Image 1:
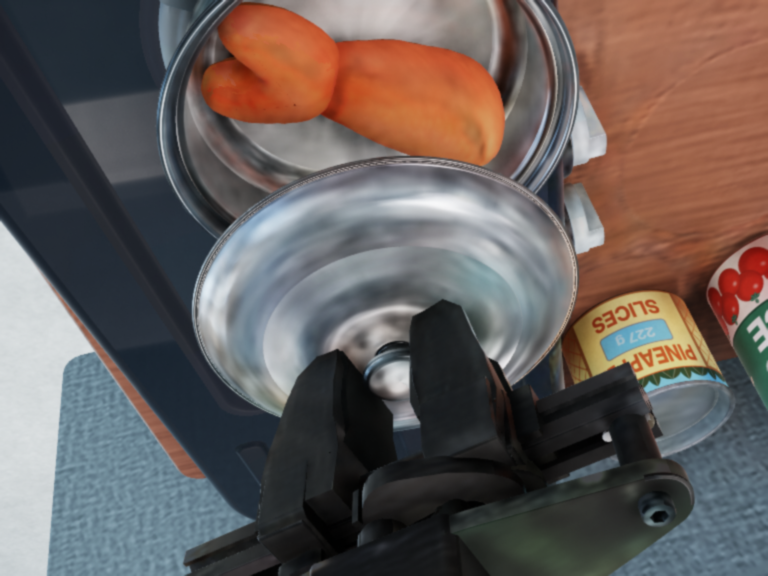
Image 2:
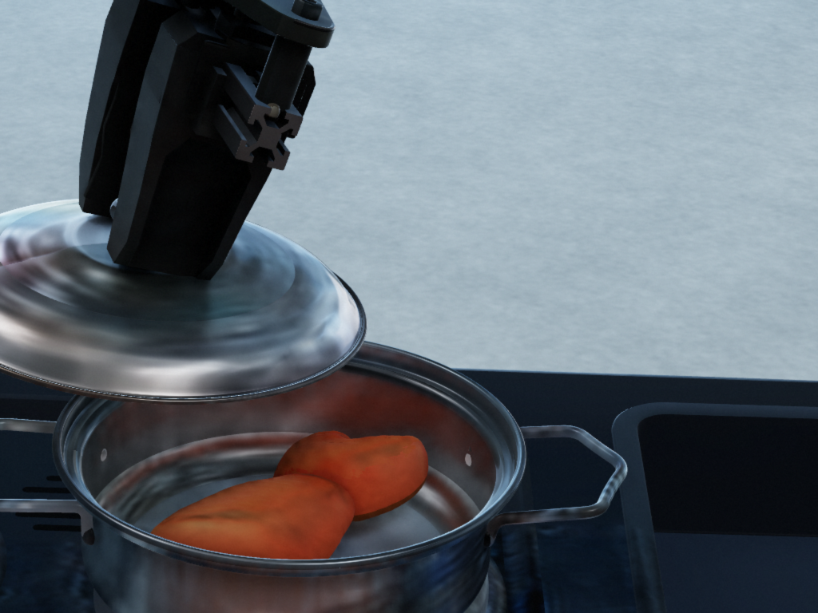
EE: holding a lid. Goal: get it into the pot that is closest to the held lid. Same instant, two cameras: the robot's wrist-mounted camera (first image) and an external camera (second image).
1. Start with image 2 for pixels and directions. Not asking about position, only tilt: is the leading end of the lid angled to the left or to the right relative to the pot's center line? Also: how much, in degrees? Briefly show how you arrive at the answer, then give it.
Leading end at (143, 307)
10 mm back along its center line: (147, 263)
If it were straight, that would be at (142, 264)
The difference has a component of 4.6 px to the right
At about 4.81 px/mm, that's 4.6 / 4.81 = 1.0 mm
Its tail end leans asin(1.0 / 10) = 6° that way, so its leading end points to the left
Answer: Left, 6°
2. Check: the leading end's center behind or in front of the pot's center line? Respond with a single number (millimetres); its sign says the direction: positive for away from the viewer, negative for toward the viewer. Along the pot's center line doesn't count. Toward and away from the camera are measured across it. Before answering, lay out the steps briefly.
Image 2: leading end at (143, 307), pot at (291, 439)
Image 1: leading end at (388, 308), pot at (373, 136)
Let g be the gap along the axis, d the offset away from image 2's camera, and s the offset to the right in image 2
s ≈ -31.4 mm
In image 2 it looks 27.2 mm out along the axis: 0.87 g + 0.49 d + 0.02 s = 27.2
In image 1 it looks -7.3 mm across the axis (right is positive): -1.0 d - 0.07 s = -7.3
Solving: g = 26.6 mm, d = 9.5 mm
Answer: 9.5
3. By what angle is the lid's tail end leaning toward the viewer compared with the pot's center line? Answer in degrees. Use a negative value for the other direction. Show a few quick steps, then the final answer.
If it were straight, the lid would be seen about 64° from end-on
It's seen about 65° from end-on
Its tail end leans 65 - 64 = 1° away from the viewer, so its leading end points toward the viewer
Answer: -1
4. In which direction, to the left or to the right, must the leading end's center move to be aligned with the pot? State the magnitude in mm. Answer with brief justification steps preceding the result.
Leading end at (143, 307), pot at (291, 439)
Gap along the axis ≈ 26.5 mm
Pushed straight in, it lands at (144, 416)
Its miss has a component of 146.8 px to the left
Scale that way ≈ 4.67 px/mm
Offset = 146.8 / 4.67 = 31.4 mm
Answer: Right, 31.4 mm
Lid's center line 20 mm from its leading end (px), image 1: (398, 370)
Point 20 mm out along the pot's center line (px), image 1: (388, 193)
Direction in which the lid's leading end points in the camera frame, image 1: [-0.12, -0.70, 0.70]
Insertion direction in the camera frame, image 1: [-0.17, -0.75, 0.64]
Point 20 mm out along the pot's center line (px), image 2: (292, 356)
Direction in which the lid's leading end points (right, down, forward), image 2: [-0.13, 0.91, 0.40]
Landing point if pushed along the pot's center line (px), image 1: (370, 232)
